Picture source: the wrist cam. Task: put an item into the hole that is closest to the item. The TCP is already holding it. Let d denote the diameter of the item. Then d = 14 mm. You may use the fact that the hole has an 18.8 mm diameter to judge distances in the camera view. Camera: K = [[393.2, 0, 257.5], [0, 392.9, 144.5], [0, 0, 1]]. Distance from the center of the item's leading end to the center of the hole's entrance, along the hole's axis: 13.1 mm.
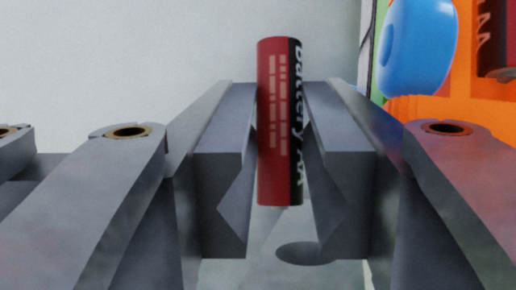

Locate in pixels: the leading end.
[280, 209]

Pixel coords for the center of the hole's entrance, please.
[307, 252]

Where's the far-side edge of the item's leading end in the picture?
[280, 207]

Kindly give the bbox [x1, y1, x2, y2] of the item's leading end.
[257, 207, 303, 210]

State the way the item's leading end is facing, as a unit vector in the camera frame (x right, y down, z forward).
[0.00, 1.00, -0.09]

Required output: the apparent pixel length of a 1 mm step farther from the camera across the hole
1.3

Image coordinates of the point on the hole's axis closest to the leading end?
[306, 209]

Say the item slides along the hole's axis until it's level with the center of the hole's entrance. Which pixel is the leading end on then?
[281, 252]

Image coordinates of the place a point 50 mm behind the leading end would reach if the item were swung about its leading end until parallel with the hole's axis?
[276, 34]

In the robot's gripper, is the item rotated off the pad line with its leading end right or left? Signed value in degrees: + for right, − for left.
0

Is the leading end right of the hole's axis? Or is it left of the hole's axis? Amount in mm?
Left, 7.7 mm

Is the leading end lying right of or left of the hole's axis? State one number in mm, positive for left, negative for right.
7.7

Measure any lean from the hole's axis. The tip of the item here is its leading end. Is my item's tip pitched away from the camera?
No.

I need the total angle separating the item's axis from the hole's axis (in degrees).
12°
